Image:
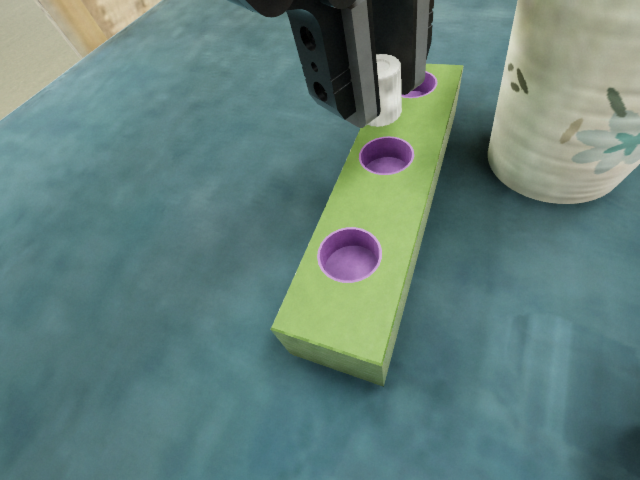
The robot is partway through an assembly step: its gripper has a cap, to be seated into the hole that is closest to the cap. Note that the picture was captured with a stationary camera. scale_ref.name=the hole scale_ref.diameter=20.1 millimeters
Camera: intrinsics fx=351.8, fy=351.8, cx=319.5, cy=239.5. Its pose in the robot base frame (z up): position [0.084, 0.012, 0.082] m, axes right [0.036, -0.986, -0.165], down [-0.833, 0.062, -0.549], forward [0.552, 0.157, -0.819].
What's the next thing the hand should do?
Shift the cap 2 mm to the right. Then push it straight in.
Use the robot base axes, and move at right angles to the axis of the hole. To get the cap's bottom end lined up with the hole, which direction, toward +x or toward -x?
-x
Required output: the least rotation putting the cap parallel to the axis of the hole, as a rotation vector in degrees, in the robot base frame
[0, 1, 0]
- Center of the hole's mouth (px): (386, 154)
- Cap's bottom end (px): (379, 113)
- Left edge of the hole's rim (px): (360, 156)
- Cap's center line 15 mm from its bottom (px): (378, 74)
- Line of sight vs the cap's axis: 52°
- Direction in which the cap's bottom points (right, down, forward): [0.17, 0.53, 0.83]
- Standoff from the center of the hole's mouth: 19 mm
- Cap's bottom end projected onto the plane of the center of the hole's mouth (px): (381, 153)
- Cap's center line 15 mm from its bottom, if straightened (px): (378, 73)
